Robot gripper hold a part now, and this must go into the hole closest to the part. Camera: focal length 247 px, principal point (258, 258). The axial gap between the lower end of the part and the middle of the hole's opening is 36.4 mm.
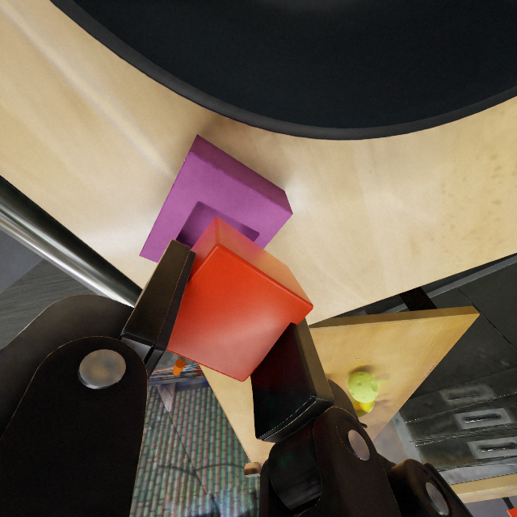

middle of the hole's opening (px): (214, 242)
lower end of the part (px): (227, 277)
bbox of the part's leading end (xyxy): [161, 214, 288, 327]
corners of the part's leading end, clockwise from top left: (216, 214), (288, 266), (235, 327), (161, 288)
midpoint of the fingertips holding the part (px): (228, 287)
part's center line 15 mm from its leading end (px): (229, 299)
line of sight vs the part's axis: 28°
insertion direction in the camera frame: [-0.07, -0.64, 0.77]
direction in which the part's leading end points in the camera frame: [-0.17, -0.40, 0.90]
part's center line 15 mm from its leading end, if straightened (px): (225, 310)
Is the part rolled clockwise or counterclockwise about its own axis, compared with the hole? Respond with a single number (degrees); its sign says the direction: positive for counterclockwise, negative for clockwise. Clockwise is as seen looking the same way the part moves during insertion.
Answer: -7
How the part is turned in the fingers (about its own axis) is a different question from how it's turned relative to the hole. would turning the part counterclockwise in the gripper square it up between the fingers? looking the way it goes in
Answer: yes
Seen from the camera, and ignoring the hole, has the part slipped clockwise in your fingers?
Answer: Yes
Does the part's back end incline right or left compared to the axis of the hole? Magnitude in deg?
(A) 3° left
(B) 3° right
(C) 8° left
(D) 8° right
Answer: B
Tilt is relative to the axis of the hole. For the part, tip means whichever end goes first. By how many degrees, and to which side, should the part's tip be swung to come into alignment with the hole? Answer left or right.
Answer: 3 degrees, right
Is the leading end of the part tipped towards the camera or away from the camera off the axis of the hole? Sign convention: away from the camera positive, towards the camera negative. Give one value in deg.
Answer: +17
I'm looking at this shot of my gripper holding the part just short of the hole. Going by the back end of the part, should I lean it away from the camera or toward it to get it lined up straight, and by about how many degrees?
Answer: Away from the camera, 17°
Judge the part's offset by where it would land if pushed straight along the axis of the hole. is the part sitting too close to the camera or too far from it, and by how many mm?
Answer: too close to the camera, 11.7 mm
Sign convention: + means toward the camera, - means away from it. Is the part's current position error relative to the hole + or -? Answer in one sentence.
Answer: The error is +.
